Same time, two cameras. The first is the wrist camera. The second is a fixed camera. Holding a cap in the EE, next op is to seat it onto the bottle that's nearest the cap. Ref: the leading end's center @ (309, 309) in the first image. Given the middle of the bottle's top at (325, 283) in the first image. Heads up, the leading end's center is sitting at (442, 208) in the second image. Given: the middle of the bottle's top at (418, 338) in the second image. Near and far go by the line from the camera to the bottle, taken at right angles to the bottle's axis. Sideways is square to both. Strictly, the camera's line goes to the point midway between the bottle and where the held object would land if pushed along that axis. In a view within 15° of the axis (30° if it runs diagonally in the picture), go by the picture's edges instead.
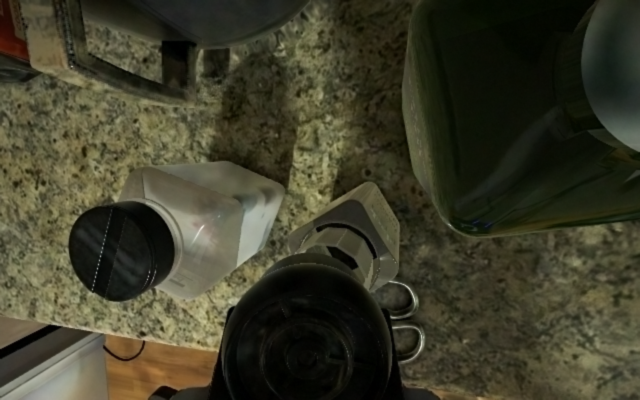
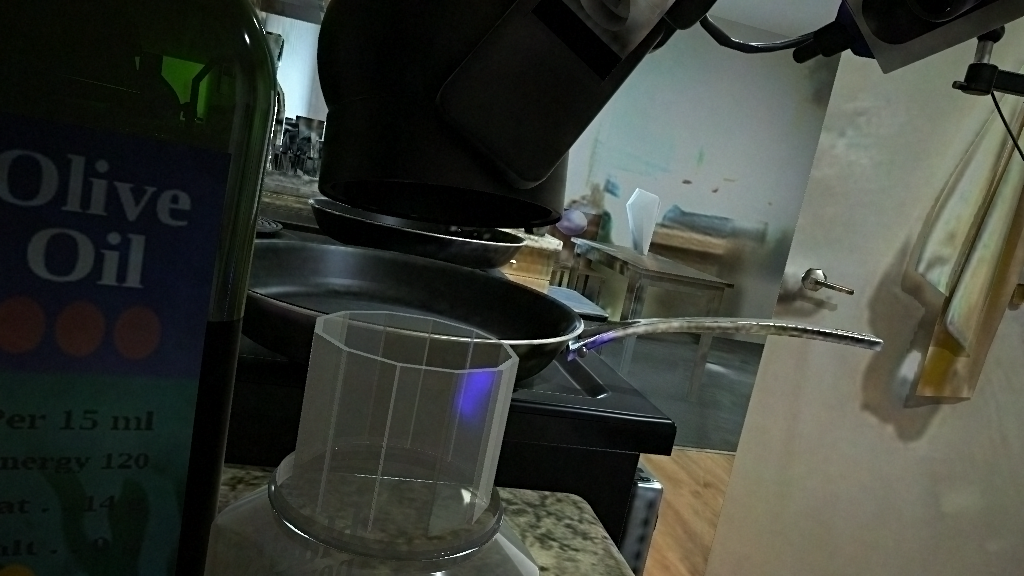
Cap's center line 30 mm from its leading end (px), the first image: (307, 351)
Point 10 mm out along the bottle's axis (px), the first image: (320, 292)
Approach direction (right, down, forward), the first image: [0.23, -0.15, 0.96]
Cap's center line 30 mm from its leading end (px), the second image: (458, 58)
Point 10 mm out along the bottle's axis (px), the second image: (426, 290)
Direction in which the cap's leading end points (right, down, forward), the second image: [-0.10, 0.99, -0.06]
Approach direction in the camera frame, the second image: [-0.20, 0.97, 0.16]
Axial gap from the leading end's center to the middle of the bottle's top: 2.66 cm
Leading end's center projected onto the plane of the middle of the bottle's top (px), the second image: (418, 338)
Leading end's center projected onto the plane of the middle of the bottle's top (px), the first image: (324, 283)

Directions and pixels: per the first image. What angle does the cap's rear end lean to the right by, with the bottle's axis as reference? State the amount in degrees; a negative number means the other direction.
11

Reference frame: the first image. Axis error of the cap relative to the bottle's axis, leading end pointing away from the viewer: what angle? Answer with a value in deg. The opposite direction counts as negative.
8
